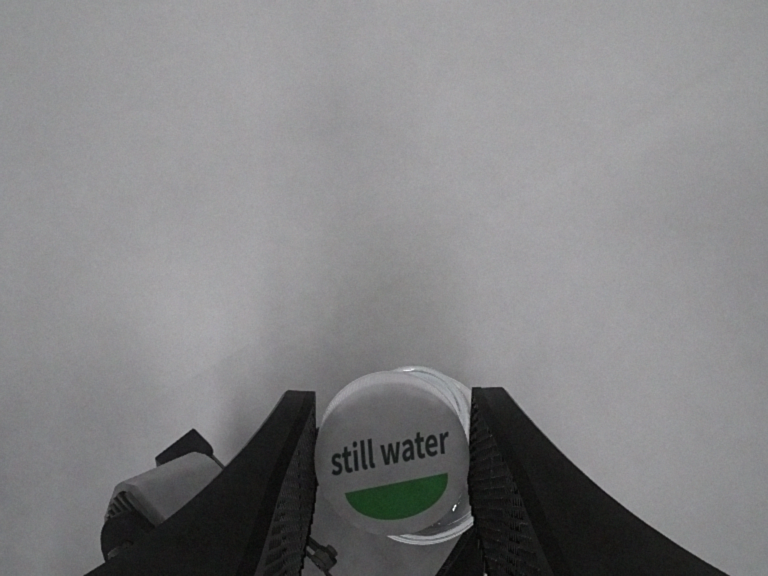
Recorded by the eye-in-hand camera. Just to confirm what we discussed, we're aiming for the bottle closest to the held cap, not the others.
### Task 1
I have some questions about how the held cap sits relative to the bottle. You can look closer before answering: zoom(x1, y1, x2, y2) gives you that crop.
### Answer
zoom(270, 256, 590, 576)
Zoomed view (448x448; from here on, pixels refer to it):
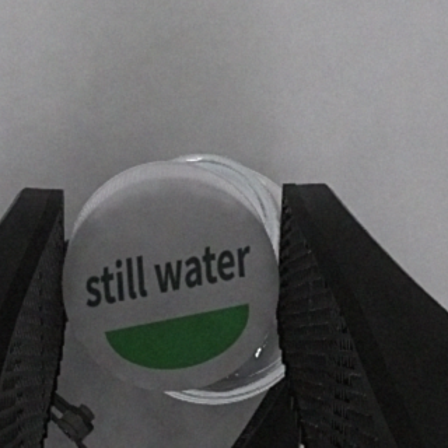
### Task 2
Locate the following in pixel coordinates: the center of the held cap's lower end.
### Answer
(168, 261)
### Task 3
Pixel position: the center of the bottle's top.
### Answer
(201, 222)
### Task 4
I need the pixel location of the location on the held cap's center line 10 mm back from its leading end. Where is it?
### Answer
(170, 282)
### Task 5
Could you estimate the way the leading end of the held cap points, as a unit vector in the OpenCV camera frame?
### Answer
[-0.02, -0.04, 1.00]
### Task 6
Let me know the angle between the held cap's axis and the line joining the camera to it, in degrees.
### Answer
17.4°
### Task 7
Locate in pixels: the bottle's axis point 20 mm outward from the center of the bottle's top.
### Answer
(197, 197)
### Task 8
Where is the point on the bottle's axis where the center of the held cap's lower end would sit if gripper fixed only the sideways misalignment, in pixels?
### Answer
(198, 203)
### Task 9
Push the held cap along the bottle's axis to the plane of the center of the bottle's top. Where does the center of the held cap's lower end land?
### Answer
(174, 274)
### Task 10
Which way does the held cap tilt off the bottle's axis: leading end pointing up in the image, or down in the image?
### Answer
up
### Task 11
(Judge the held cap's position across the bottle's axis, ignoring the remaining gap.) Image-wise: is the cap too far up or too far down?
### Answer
Too far down
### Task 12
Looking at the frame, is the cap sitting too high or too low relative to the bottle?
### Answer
Too low
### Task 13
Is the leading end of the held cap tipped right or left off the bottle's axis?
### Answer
left
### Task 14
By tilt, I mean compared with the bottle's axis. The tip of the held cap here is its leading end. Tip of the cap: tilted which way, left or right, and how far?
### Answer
4.8° to the left
